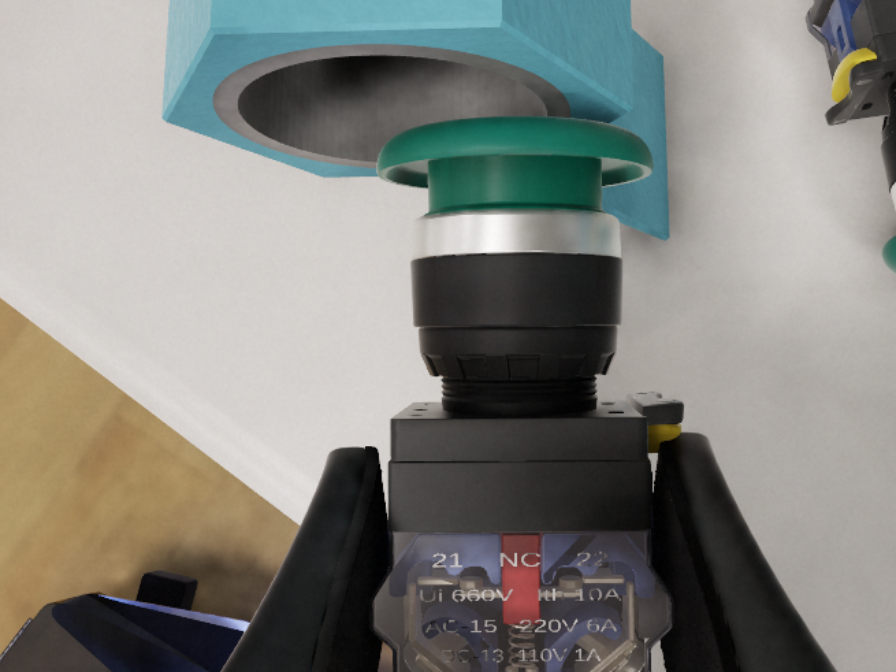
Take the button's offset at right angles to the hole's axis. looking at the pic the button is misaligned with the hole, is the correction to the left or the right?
to the left
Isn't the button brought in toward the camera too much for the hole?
Yes
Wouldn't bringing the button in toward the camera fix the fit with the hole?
No
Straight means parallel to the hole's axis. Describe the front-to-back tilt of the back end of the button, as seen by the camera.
Leaning away from the camera
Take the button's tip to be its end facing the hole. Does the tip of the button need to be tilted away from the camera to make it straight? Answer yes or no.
yes
